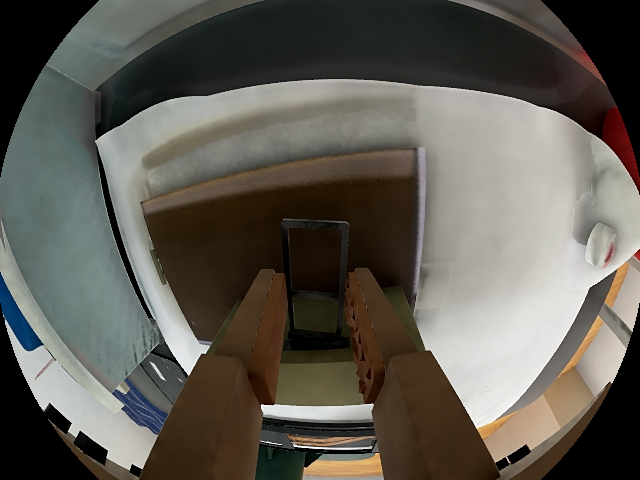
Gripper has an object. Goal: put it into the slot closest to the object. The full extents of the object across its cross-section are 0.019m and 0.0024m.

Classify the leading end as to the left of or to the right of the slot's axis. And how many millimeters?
0 mm
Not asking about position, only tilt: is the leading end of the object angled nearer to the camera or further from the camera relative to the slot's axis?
further
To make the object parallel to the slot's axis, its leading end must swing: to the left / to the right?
right
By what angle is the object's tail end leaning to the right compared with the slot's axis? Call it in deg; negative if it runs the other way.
9
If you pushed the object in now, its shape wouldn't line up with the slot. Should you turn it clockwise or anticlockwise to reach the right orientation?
Turn it anticlockwise.
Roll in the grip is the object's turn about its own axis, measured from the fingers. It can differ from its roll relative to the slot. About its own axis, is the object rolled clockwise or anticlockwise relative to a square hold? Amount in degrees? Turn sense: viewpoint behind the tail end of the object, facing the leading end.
10° clockwise
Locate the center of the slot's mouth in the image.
[316, 344]
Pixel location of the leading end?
[315, 340]
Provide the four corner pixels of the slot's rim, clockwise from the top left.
[288, 340], [346, 337], [346, 347], [285, 350]
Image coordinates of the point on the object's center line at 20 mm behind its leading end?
[314, 294]
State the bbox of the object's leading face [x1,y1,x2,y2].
[287, 334, 343, 345]
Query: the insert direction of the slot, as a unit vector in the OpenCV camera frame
[0.16, 0.92, 0.35]
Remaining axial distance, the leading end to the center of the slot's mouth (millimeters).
2 mm
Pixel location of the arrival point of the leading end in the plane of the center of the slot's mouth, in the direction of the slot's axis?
[316, 344]
